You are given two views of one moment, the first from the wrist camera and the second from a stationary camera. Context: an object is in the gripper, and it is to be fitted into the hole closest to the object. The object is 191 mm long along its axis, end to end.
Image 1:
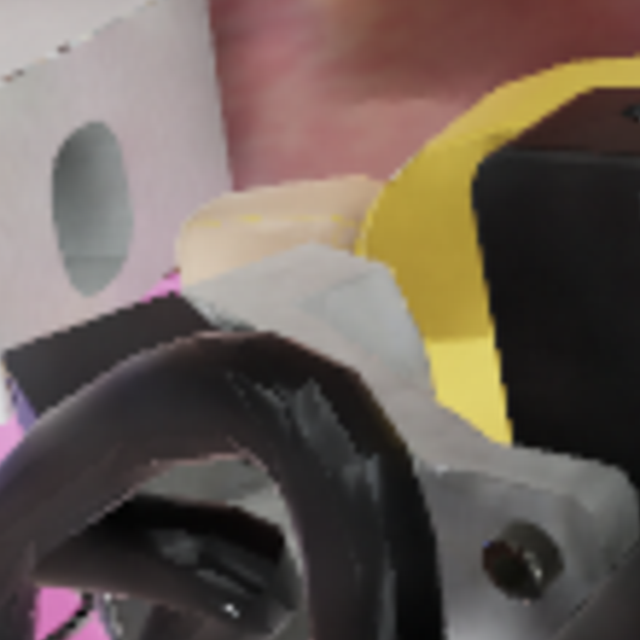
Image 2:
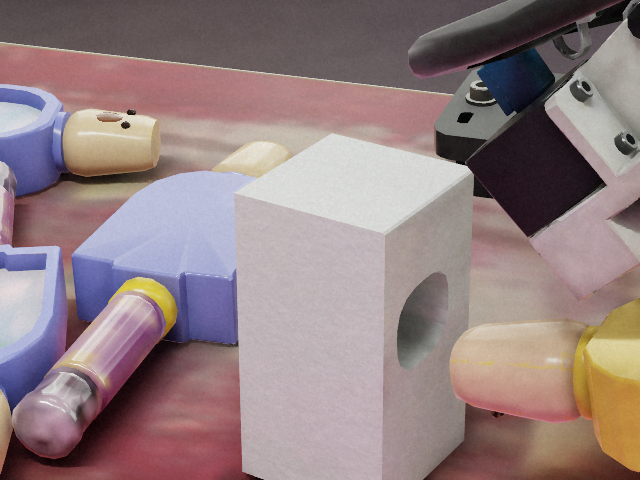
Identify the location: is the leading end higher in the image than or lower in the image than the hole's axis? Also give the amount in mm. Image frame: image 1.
8.1 mm lower
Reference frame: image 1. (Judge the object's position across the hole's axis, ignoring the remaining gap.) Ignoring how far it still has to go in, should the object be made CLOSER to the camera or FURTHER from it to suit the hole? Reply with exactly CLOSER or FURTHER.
CLOSER
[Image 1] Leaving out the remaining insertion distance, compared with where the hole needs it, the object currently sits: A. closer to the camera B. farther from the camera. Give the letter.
B
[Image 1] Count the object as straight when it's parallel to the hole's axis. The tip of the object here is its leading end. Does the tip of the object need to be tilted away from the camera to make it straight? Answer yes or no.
no
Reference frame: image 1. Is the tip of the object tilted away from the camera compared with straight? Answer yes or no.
yes
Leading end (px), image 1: [206, 261]
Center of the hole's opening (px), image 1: [93, 208]
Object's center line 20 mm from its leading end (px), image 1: [306, 265]
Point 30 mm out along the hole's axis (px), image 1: [259, 213]
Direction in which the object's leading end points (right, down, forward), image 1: [-0.83, -0.04, 0.56]
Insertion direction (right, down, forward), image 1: [-0.93, -0.05, 0.37]
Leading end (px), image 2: [462, 363]
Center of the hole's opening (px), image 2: [423, 320]
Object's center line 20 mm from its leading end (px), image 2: [532, 368]
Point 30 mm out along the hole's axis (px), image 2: [521, 349]
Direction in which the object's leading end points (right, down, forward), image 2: [-0.87, -0.03, 0.49]
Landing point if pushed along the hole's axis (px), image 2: [404, 346]
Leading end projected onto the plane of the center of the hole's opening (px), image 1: [112, 257]
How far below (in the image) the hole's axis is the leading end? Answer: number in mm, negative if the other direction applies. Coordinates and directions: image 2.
8.3
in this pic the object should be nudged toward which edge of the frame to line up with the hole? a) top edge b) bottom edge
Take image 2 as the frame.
a
